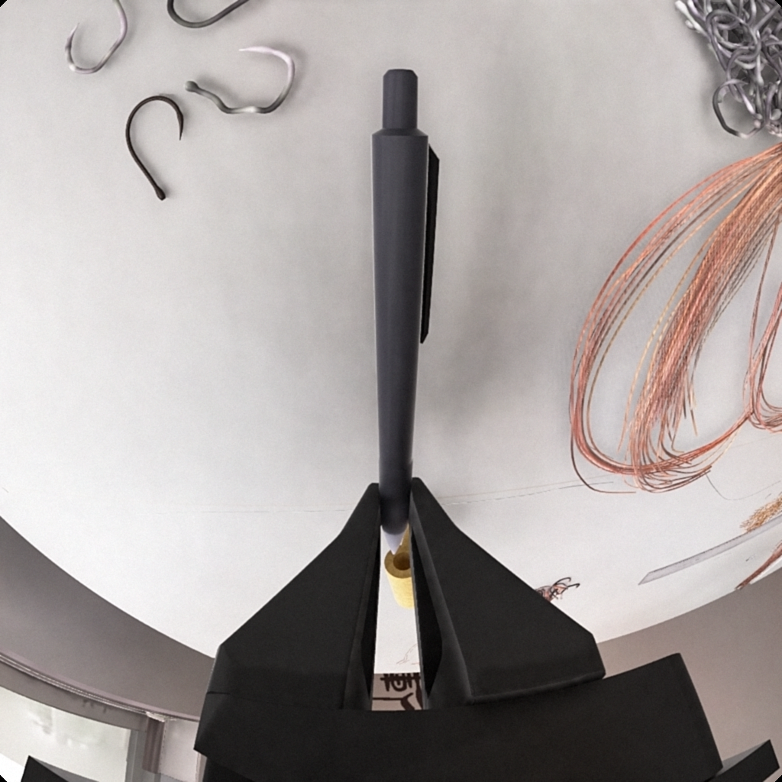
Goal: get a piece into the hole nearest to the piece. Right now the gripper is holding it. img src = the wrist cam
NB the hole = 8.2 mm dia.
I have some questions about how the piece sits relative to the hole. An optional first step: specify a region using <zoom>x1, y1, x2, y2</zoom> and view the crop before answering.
<zoom>350, 490, 450, 590</zoom>
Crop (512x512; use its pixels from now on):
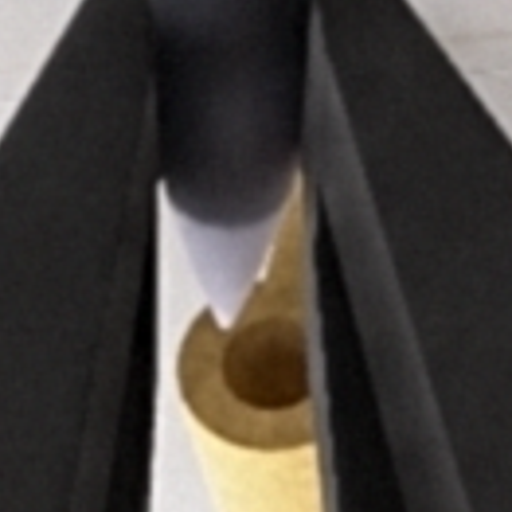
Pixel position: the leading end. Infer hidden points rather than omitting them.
[225, 324]
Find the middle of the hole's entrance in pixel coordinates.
[274, 363]
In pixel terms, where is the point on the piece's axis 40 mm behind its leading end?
[235, 45]
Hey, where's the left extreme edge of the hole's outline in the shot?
[221, 374]
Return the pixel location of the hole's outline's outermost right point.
[326, 351]
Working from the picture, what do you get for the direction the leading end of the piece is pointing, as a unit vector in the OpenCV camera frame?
[-0.01, 0.75, 0.67]
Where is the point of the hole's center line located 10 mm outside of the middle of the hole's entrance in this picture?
[262, 309]
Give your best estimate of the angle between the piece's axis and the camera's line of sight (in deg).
23.6 degrees
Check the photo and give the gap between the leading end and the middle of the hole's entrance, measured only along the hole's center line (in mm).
8.9 mm
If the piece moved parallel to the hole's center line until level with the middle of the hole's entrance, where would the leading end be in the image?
[237, 370]
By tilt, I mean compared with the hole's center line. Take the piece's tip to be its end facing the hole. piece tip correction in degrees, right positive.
6.3
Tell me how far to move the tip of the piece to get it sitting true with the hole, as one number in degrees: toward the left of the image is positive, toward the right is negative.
-6.3°
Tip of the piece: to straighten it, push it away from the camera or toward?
Toward
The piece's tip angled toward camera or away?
away
